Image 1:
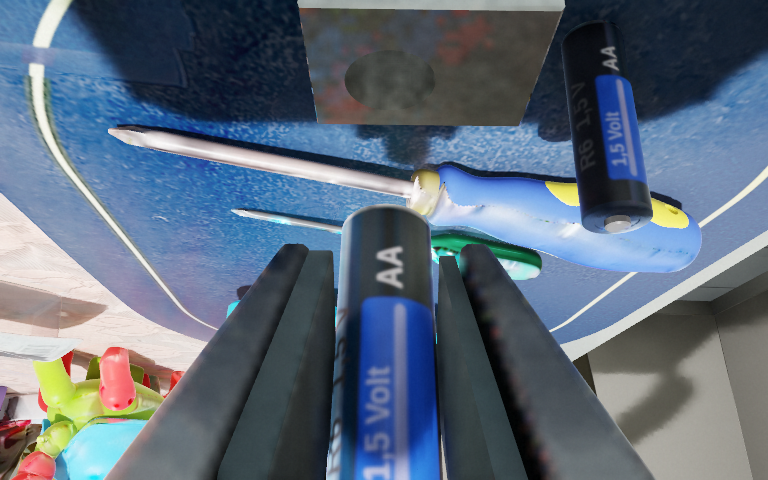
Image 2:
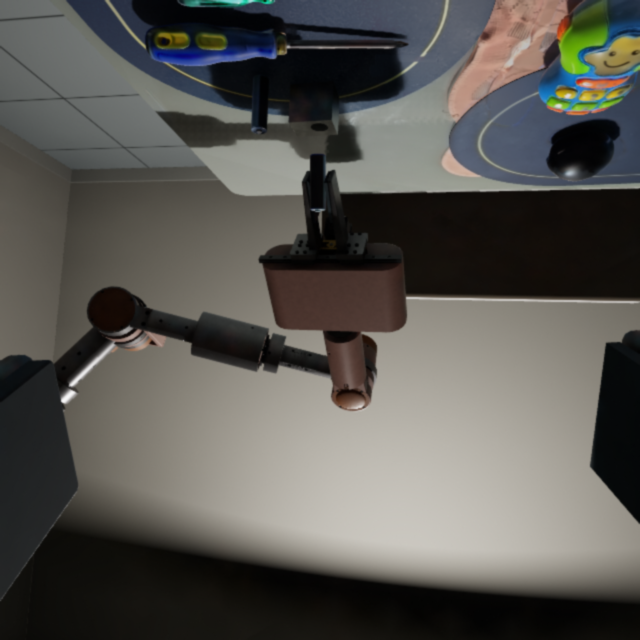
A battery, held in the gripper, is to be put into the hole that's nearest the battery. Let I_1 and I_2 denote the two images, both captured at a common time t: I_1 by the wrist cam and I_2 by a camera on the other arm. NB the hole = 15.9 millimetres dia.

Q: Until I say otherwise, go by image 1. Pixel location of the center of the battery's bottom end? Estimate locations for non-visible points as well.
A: [386, 228]
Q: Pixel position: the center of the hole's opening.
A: [389, 82]
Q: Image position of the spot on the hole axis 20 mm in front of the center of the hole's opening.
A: [389, 182]
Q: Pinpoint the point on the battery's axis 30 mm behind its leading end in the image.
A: [385, 415]
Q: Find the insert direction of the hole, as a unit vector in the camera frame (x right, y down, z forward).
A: [0.01, -0.91, 0.41]
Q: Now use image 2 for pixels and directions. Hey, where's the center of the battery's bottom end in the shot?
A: [317, 154]
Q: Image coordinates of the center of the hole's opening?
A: [319, 127]
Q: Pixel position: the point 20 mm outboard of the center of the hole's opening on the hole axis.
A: [318, 148]
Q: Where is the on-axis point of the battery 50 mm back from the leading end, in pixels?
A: [317, 211]
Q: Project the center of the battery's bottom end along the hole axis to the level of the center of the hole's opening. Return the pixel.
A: [319, 126]
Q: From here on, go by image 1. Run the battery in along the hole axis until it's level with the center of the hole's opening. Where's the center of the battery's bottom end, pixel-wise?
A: [387, 91]
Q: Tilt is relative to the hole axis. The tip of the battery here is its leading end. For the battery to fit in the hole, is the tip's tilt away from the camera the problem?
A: Yes
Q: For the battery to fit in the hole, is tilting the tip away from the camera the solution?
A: No
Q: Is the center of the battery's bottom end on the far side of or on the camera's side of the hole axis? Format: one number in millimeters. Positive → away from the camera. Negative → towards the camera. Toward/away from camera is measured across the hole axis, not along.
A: 2
